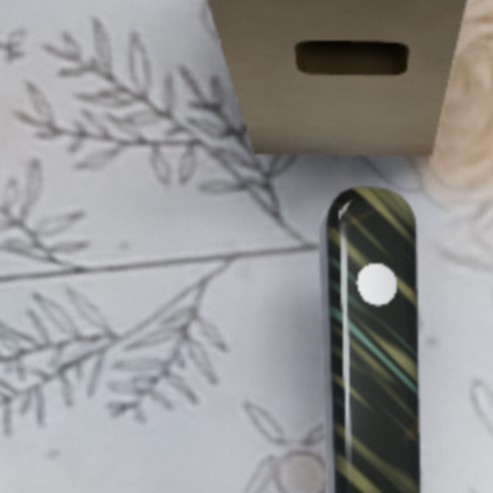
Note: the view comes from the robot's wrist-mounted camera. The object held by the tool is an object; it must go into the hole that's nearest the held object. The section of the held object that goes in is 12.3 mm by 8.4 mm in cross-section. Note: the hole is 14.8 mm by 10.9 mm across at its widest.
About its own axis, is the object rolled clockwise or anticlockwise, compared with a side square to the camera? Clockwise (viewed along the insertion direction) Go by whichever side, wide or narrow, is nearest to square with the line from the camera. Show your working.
Across its leading end, its midline runs from (332, 190) to (399, 194)
Square to the camera, that would run from (331, 192) to (400, 191)
So it's rolled about 15° clockwise
=> clockwise
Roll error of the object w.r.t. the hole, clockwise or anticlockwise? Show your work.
Across its leading end, its midline runs from (332, 190) to (399, 194)
Matched to the hole, that would run from (331, 192) to (400, 192)
So it's rolled about 14° clockwise
=> clockwise
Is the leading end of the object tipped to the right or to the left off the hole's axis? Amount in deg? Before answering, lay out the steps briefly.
Leading end at (366, 192)
30 mm back along its center line: (371, 416)
If it were straight, that would be at (368, 416)
The difference has a component of 3.2 px to the right
At about 7.33 px/mm, that's 3.2 / 7.33 = 0.4 mm
Its tail end leans asin(0.4 / 30) = 1° that way, so its leading end points to the left
=> 1 deg left
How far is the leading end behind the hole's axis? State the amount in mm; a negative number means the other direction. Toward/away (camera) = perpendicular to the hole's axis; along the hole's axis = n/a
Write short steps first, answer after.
Leading end at (366, 192), hole at (352, 58)
Gap along the axis ≈ 16.8 mm
Pushed straight in, it lands at (365, 63)
Its miss has a component of 4.9 px away from the viewer
Scale that way ≈ 3.09 px/mm
Offset = 4.9 / 3.09 = 1.6 mm
=> 1.6
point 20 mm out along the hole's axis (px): (353, 213)
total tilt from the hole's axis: 1 deg
